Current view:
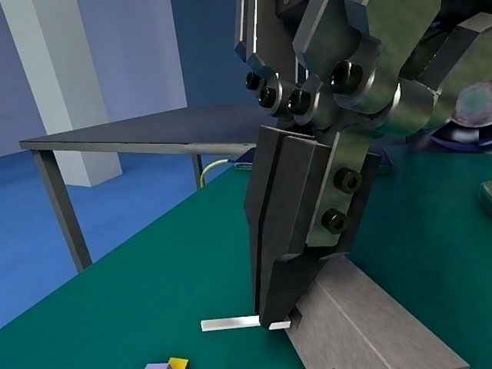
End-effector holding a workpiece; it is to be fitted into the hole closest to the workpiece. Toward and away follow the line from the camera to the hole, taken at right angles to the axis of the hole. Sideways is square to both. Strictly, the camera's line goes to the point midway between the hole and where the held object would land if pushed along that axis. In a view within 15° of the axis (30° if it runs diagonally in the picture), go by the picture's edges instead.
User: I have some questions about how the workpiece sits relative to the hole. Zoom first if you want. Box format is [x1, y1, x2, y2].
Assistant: [190, 239, 320, 369]
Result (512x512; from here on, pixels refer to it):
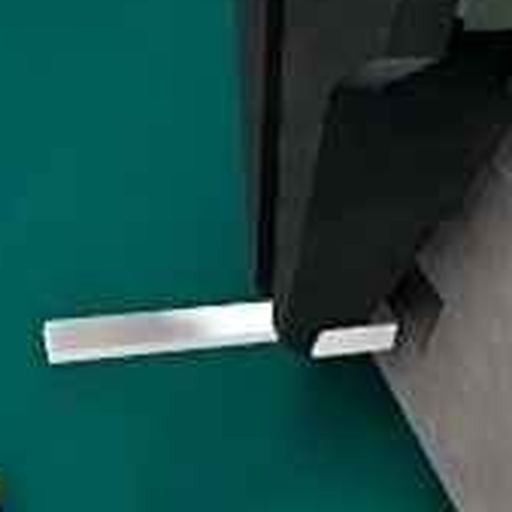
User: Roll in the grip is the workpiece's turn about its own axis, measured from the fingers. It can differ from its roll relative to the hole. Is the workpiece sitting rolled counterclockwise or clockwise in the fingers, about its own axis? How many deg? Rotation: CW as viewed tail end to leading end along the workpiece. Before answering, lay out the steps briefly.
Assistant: Across its leading end, its midline runs from (372, 316) to (379, 292)
Square in the fingers, that would run from (372, 316) to (379, 292)
So it's rolled about 0°
=> 0°
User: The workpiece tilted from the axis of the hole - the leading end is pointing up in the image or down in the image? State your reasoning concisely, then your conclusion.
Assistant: Leading end at (375, 304)
20 mm back along its center line: (150, 324)
If it were straight, that would be at (153, 313)
The difference has a component of 11.2 px down in the image
At about 14.43 px/mm, that's 11.2 / 14.43 = 0.8 mm
Its tail end leans asin(0.8 / 20) = 2° that way, so its leading end points up in the image
=> Up
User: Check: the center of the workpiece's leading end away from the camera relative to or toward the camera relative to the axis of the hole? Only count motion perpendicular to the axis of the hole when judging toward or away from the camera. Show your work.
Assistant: Leading end at (375, 304), hole at (404, 284)
Gap along the axis ≈ 2.2 mm
Pushed straight in, it lands at (397, 303)
Its miss has a component of 8.6 px away from the camera
Scale that way ≈ 6.3 px/mm
Offset = 8.6 / 6.3 = 1.4 mm
=> Away
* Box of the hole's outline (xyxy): [368, 215, 444, 360]
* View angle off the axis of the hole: 58°
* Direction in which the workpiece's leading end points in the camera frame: [0.93, 0.10, 0.36]
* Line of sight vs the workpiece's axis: 61°
